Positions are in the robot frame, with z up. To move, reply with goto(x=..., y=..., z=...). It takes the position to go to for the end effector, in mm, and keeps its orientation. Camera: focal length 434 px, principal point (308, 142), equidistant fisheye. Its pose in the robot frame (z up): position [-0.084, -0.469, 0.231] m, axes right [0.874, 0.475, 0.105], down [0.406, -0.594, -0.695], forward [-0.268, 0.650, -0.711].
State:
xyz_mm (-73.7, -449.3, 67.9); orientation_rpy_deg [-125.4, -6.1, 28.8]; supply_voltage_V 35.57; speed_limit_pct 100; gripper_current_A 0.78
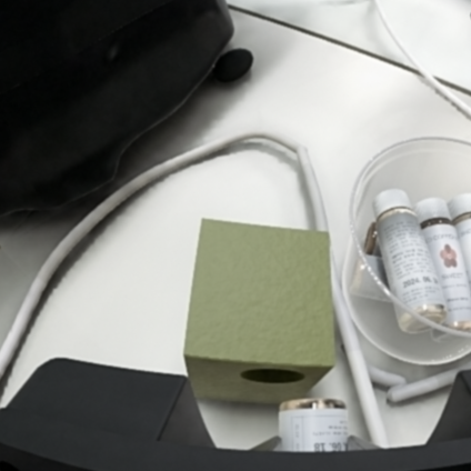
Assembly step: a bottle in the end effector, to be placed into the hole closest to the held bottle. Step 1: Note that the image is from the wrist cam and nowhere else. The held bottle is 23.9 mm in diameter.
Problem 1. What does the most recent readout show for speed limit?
100%
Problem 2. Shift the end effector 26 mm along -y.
goto(x=-73.7, y=-475.3, z=67.9)
